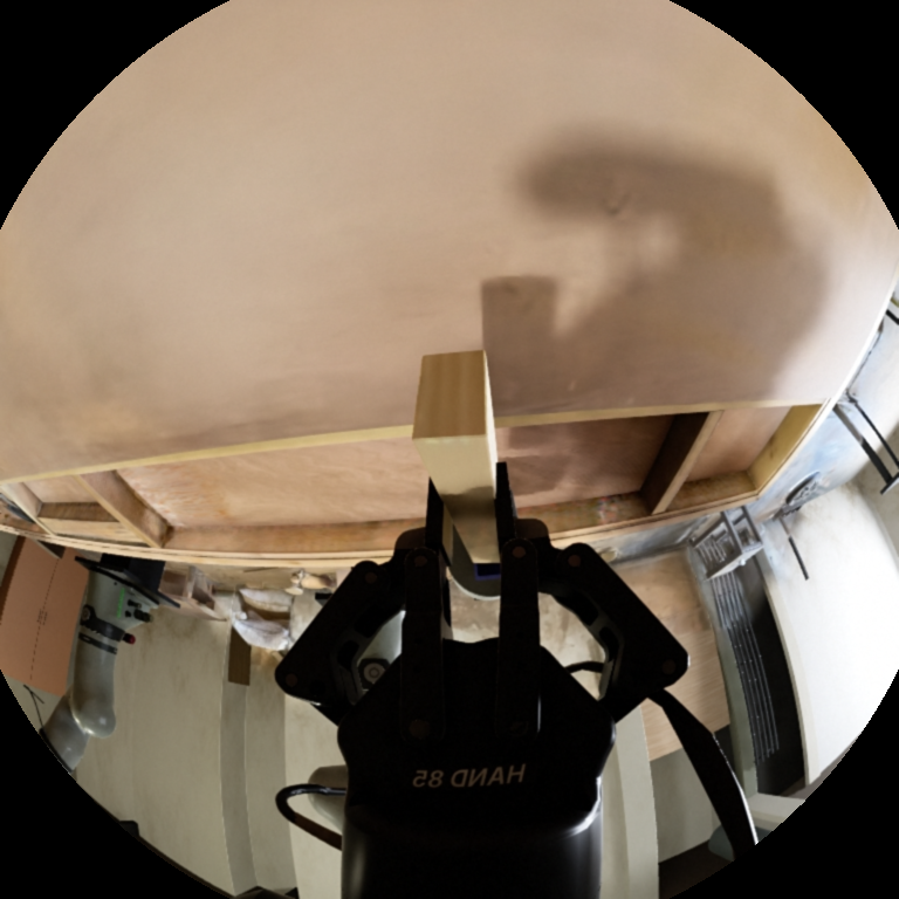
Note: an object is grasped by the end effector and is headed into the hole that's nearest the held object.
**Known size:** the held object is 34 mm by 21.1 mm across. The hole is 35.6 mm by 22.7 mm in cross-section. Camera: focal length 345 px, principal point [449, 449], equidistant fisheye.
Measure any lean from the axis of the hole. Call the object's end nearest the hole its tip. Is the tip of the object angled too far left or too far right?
Too far right
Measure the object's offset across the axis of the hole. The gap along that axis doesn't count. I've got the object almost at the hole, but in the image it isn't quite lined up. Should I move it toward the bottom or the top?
bottom
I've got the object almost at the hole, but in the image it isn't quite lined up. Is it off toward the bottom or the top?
top
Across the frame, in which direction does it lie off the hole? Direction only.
left
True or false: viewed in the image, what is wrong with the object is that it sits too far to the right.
False
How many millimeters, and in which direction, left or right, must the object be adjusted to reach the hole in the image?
2.7 mm, right
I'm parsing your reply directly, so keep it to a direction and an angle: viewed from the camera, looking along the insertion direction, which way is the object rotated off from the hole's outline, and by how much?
clockwise 5°
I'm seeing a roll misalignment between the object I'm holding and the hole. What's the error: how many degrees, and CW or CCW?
5° CW
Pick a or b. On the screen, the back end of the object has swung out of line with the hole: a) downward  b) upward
b
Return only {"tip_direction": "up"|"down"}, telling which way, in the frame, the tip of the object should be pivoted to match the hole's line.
{"tip_direction": "up"}
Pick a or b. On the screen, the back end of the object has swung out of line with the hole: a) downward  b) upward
b
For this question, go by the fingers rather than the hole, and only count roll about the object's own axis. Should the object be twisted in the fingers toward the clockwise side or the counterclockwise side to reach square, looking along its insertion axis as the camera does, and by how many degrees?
the counterclockwise side, 4 degrees
